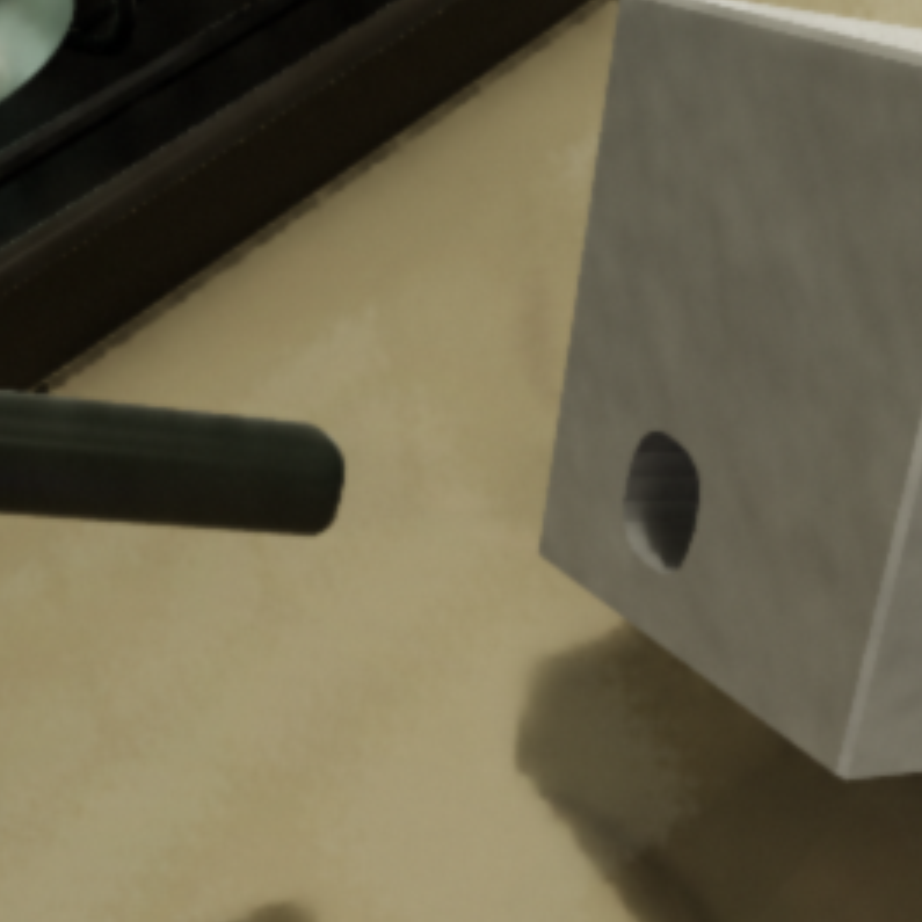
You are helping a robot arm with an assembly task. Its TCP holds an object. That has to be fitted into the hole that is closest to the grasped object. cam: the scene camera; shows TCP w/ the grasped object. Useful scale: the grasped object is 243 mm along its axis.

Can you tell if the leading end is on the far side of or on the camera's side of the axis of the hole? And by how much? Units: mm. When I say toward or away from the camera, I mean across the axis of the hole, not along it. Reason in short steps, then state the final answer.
Leading end at [328, 481], hole at [660, 502]
Gap along the axis ≈ 26.2 mm
Pushed straight in, it lands at [634, 480]
Its miss has a component of 26.0 px away from the camera
Scale that way ≈ 6.8 px/mm
Offset = 26.0 / 6.8 = 3.8 mm
Answer: far side, 3.8 mm

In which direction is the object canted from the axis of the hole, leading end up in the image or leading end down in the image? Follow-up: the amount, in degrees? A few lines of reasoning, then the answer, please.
Leading end at [328, 481]
20 mm back along its center line: [54, 457]
If it were straight, that would be at [50, 482]
The difference has a component of 25.3 px up in the image
At about 15.4 px/mm, that's 25.3 / 15.4 = 1.6 mm
Its back end leans asin(1.6 / 20) = 5° that way, so its leading end points down in the image
Answer: down, 5°
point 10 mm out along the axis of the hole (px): [549, 504]
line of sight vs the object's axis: 64°
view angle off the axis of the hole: 57°
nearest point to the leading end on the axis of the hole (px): [350, 506]
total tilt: 6°
